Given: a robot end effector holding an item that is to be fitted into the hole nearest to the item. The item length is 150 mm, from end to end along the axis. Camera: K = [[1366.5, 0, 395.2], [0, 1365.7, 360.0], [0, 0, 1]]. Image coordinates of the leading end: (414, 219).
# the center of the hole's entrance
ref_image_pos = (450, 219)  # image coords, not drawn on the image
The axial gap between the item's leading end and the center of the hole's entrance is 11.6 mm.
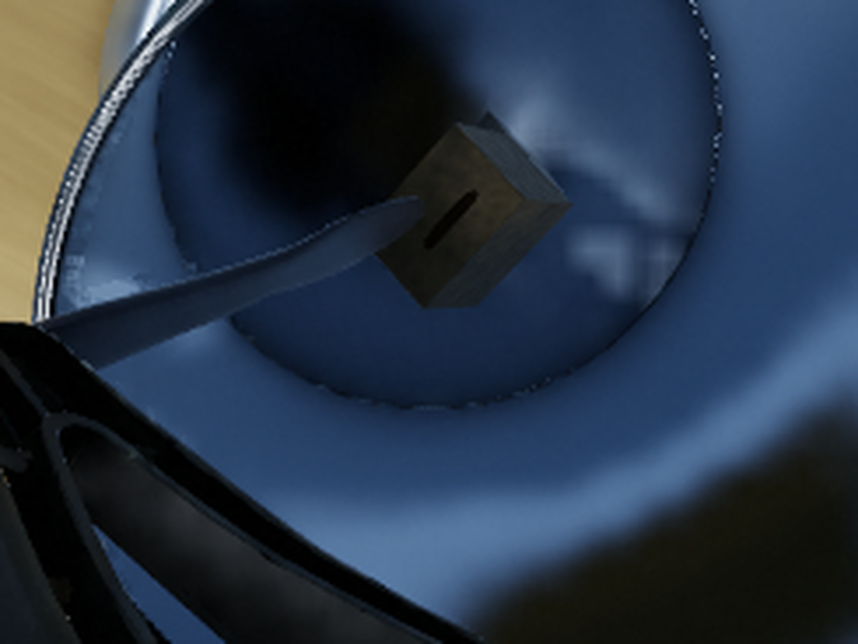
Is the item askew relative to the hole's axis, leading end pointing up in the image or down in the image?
Up

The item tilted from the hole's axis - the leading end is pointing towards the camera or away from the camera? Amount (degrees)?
8° away

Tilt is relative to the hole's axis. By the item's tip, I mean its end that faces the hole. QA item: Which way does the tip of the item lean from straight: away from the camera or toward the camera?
The tip leans 8° away from the camera.

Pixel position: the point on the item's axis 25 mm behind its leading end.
(364, 236)

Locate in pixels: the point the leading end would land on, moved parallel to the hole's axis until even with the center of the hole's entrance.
(442, 221)
